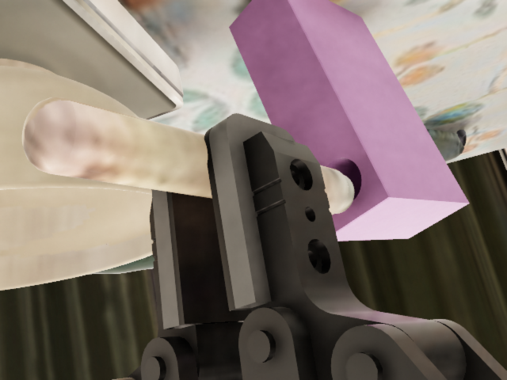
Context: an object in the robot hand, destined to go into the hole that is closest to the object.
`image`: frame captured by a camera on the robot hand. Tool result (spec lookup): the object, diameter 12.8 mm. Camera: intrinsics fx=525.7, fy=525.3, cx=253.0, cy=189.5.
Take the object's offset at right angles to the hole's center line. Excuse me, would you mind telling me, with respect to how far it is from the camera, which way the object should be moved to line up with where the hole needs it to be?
Farther from the camera
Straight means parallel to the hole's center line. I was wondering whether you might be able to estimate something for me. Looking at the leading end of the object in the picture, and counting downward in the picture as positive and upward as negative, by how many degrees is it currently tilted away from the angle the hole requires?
+4°
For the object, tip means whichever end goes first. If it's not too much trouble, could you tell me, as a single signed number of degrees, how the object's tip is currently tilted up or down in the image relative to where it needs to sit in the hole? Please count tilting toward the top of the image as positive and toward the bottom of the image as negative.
-4°
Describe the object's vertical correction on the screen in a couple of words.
Move it up
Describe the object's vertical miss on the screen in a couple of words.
Too far down
